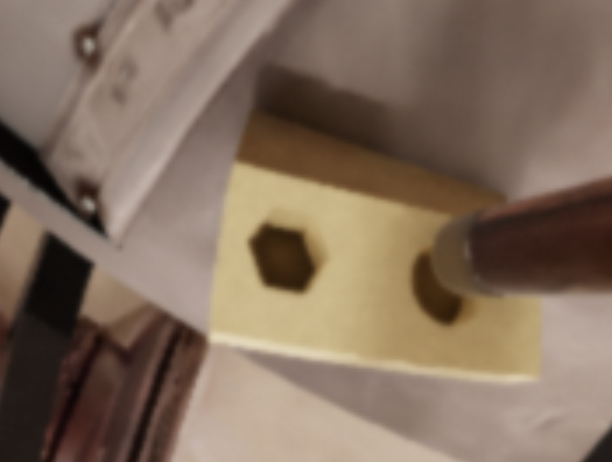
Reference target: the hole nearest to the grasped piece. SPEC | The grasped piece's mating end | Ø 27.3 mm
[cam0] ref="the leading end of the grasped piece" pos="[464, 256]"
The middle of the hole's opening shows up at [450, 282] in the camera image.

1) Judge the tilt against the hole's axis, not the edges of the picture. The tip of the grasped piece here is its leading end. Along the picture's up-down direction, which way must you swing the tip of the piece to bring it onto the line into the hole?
Downward
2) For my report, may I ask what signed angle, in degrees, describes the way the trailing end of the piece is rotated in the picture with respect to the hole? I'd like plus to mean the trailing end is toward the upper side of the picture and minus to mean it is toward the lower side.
-7°
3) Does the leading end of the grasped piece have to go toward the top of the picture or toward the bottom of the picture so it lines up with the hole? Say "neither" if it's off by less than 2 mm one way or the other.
down
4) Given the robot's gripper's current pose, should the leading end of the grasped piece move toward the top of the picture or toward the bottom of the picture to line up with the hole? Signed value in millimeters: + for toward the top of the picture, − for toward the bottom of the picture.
-6.1
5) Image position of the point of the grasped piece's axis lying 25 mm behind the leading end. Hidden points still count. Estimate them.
[493, 252]
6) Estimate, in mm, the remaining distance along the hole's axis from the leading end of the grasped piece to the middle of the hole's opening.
Hard to tell at this size: about 11 to 42 mm. A closer look would help.
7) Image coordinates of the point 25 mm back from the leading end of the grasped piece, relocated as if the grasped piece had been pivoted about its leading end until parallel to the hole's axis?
[491, 242]
